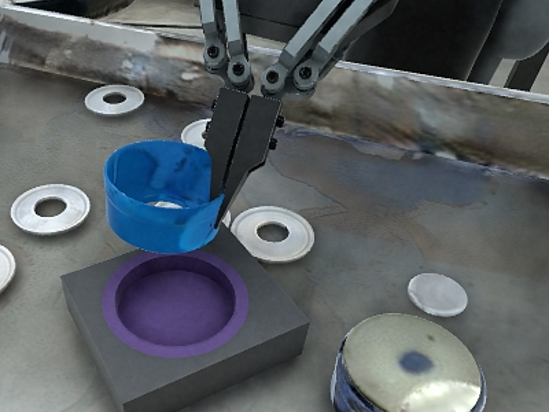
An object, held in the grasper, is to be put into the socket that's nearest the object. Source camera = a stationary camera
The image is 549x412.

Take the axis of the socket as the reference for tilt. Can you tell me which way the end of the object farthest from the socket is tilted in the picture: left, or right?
Right
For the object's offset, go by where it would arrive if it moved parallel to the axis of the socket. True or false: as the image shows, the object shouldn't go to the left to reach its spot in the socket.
True
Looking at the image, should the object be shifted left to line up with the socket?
No
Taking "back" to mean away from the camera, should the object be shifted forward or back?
forward
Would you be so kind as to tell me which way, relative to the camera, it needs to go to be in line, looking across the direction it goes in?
Toward the camera
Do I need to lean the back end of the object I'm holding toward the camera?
Yes.
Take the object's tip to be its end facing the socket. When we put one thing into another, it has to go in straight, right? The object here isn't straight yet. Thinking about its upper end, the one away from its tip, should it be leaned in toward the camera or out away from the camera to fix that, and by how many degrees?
In toward the camera, 3.2 degrees.
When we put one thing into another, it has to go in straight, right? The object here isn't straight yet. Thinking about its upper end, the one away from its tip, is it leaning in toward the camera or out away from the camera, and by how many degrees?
Out away from the camera, 3.2 degrees.
